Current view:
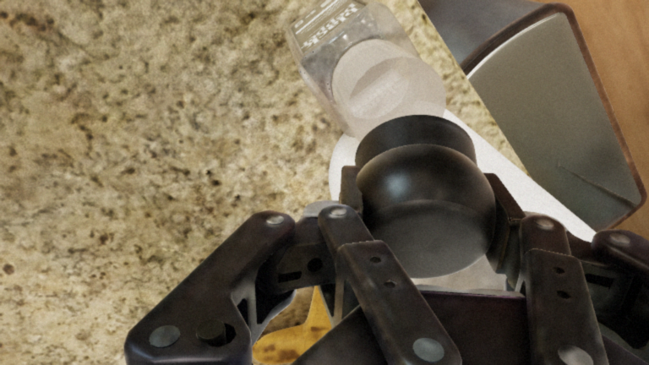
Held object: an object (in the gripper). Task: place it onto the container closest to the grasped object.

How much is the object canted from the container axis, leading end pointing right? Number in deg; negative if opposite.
12
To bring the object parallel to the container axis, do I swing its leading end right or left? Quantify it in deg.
left, 12 degrees
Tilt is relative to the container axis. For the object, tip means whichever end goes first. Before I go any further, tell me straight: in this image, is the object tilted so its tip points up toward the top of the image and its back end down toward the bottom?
Yes
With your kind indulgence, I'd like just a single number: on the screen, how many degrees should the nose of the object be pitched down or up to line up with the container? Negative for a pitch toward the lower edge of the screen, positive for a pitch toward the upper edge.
-21°
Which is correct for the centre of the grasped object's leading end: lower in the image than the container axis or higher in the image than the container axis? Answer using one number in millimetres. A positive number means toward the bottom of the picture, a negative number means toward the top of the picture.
18
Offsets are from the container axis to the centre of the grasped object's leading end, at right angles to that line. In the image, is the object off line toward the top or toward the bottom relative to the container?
Toward the bottom
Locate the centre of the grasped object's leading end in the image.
(413, 159)
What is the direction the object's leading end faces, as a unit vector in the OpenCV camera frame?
[0.07, -0.75, 0.66]
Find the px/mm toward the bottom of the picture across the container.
2.4
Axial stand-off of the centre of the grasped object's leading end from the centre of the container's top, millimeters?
12 mm
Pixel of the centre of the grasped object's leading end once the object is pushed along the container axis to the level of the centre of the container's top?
(404, 148)
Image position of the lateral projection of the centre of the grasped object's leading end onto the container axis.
(406, 118)
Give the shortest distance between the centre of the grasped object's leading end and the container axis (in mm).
19 mm
